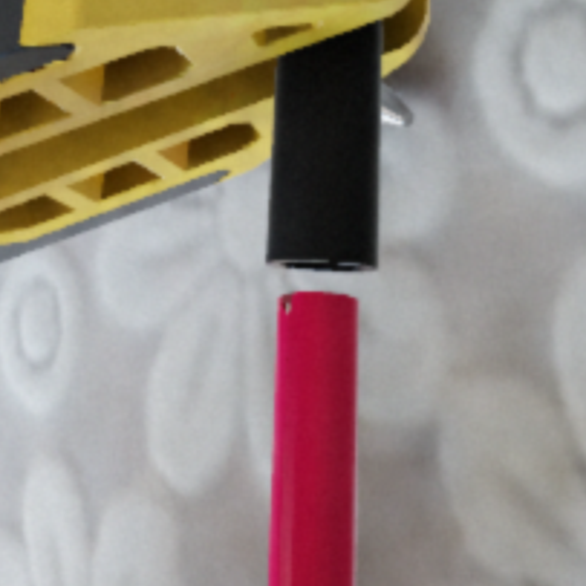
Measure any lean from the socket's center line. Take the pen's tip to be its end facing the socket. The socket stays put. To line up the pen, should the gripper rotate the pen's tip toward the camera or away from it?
Rotate the tip 7° toward the camera.
